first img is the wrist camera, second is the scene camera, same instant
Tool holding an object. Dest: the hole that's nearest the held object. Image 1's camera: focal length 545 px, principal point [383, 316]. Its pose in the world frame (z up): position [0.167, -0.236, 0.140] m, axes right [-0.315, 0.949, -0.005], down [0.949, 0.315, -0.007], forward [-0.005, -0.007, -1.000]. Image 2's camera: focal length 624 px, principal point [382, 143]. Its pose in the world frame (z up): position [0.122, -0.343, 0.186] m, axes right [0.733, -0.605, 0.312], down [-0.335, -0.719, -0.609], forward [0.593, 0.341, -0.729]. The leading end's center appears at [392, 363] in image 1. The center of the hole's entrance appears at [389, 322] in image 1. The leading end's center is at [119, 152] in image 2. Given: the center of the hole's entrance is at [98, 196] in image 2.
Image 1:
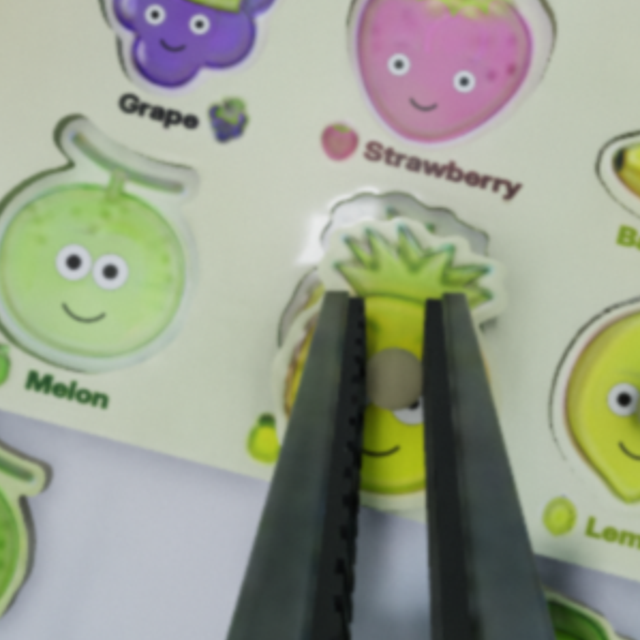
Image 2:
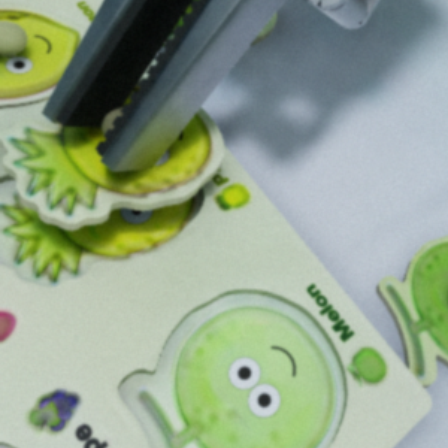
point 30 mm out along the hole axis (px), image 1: [390, 322]
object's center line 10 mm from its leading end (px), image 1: [392, 372]
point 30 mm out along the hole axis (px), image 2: [96, 137]
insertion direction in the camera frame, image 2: [-0.31, 0.61, 0.73]
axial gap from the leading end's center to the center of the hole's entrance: 14.3 mm
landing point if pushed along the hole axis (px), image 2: [119, 178]
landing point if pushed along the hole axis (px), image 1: [391, 358]
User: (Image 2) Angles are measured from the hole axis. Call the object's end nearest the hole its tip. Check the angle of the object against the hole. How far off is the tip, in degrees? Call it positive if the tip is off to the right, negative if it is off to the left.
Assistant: -4°
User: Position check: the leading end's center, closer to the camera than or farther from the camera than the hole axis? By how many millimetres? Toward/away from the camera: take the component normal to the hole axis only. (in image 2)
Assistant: 6.5 mm farther
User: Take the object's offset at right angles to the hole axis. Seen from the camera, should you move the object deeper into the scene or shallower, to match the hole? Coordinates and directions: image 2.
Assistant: Shallower
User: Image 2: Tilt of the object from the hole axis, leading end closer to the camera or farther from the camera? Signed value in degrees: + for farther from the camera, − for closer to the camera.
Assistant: -4
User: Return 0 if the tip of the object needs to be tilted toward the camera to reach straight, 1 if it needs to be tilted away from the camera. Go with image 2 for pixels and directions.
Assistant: 1
